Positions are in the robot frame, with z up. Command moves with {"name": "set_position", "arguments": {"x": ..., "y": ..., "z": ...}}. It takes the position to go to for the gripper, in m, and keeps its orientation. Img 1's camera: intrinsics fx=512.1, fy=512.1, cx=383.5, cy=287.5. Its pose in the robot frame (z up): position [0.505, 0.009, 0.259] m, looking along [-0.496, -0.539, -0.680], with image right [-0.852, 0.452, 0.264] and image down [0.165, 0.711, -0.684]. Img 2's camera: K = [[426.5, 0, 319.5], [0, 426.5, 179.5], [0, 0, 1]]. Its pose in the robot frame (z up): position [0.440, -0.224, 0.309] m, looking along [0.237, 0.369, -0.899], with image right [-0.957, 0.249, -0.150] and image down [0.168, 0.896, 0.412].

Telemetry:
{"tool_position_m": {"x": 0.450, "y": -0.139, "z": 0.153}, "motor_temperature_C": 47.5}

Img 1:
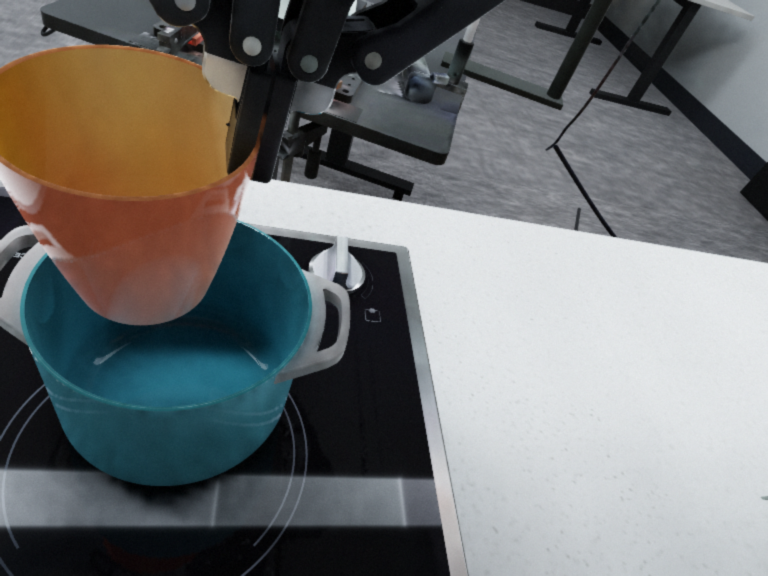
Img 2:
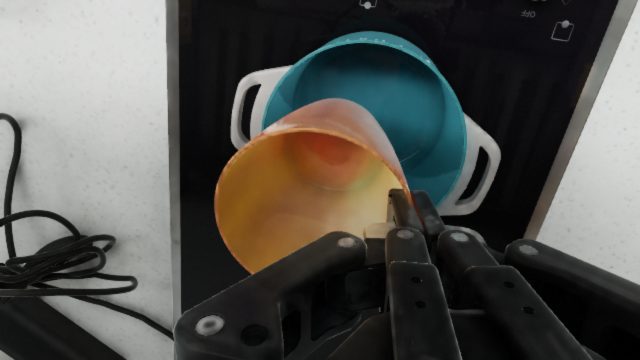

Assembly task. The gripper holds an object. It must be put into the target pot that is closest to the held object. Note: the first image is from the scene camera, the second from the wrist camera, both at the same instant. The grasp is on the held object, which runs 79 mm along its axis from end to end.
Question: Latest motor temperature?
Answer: 47.5 C

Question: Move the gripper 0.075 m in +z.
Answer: {"name": "set_position", "arguments": {"x": 0.450, "y": -0.139, "z": 0.228}}
